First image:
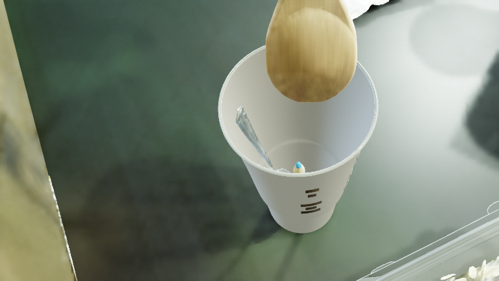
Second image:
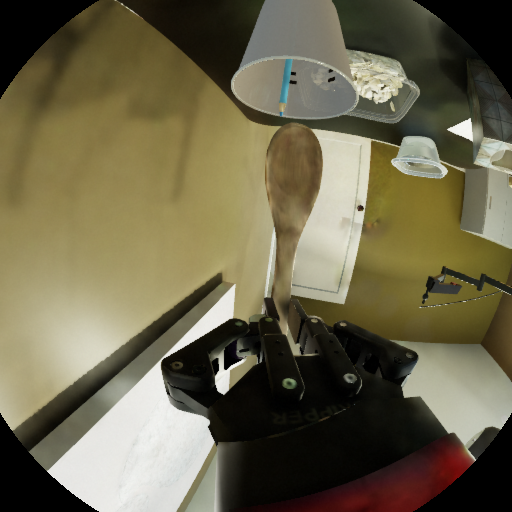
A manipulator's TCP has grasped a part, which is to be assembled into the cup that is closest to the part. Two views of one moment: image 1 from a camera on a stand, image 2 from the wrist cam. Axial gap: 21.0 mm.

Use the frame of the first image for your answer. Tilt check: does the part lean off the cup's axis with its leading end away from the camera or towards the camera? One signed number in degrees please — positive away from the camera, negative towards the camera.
-8
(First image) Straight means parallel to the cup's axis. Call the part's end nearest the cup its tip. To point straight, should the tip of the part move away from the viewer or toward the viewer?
away
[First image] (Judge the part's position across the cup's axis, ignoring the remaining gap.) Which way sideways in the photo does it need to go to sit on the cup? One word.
left
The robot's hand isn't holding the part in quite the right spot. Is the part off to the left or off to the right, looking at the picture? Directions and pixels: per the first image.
It's off to the right.
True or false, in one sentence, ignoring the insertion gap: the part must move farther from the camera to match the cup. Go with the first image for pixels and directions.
True, it must move farther from the camera.
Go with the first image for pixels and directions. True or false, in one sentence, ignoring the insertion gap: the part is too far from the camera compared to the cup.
False, it is not too far from the camera.
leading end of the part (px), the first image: [310, 99]
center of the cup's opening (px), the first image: [296, 102]
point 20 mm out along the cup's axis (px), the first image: [296, 84]
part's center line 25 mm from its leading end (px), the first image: [310, 70]
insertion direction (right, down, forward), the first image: [0.10, 0.46, 0.88]
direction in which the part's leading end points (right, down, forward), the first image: [0.09, 0.57, 0.81]
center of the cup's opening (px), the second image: [294, 95]
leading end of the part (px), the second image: [298, 124]
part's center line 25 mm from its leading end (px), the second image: [296, 151]
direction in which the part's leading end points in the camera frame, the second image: [0.09, -0.99, -0.14]
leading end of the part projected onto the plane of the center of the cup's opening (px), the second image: [299, 103]
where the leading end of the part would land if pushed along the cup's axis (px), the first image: [310, 117]
